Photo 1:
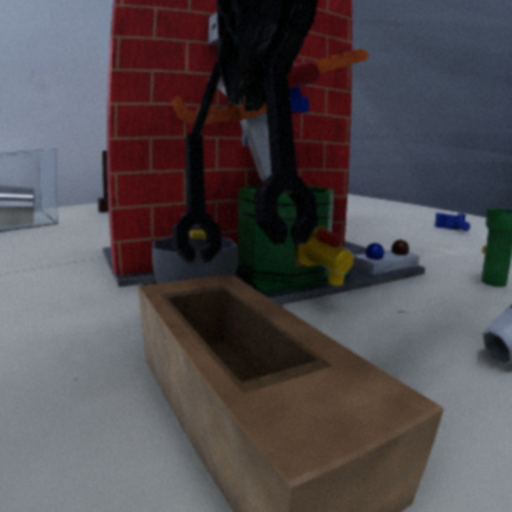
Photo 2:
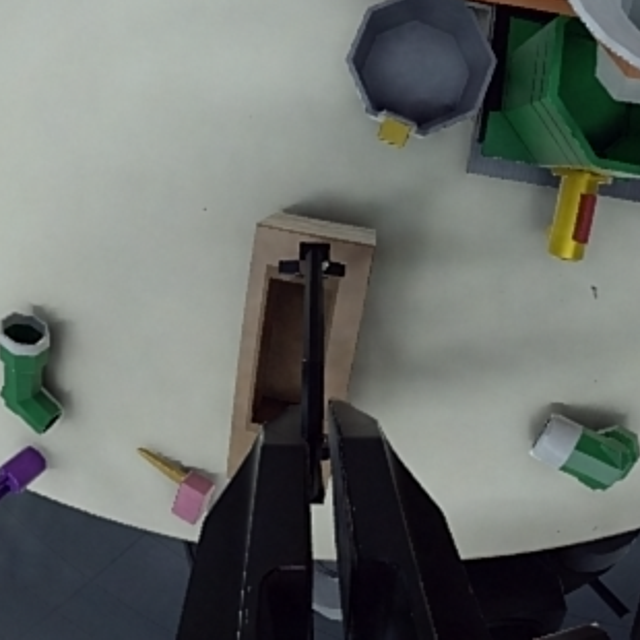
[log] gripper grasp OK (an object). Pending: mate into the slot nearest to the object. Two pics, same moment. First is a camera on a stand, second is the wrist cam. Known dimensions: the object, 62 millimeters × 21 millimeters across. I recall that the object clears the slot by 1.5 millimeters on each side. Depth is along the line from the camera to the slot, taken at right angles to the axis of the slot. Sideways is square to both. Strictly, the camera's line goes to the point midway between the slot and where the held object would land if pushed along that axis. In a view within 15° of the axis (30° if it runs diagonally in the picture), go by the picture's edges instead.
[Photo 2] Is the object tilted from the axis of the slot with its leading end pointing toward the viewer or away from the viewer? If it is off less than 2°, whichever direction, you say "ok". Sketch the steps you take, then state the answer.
If it were straight, the object would be seen about 25° from end-on
It's seen about 5° from end-on
Its back end leans 25 - 5 = 20° toward the viewer, so its leading end points away from the viewer
Answer: Away

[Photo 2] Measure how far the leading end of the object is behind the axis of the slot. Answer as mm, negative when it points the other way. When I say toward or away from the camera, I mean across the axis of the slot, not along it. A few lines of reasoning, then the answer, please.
Photo 2: leading end at [308, 356], slot at [288, 361]
Photo 1: leading end at [236, 255], slot at [230, 324]
Let g be the gap along the axis, d the offset away from photo 2's camera, and s the offset to the right in photo 2
s ≈ 6.0 mm
In photo 2 it looks -4.3 mm out along the axis: 0.45 g + 0.89 d - 0.03 s = -4.3
In photo 1 it looks 24.3 mm out along the axis: 0.91 g - 0.41 d + 0.1 s = 24.3
Solving: g = 19.5 mm, d = -14.5 mm
Answer: -14.5

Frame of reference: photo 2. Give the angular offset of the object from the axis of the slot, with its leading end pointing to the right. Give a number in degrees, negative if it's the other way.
-1

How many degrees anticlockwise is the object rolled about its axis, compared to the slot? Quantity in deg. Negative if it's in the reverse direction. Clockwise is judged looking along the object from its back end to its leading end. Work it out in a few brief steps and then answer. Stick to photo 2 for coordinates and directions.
Across its leading end, its midline runs from [291, 355] to [326, 357]
Matched to the slot, that would run from [291, 353] to [326, 359]
So it's rolled about 8° anticlockwise
Answer: +8
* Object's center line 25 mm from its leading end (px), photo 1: [232, 186]
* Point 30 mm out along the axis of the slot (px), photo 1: [229, 235]
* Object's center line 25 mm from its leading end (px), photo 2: [309, 364]
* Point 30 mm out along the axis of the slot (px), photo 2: [272, 397]
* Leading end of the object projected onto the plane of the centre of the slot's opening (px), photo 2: [316, 335]
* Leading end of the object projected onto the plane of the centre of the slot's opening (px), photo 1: [236, 306]
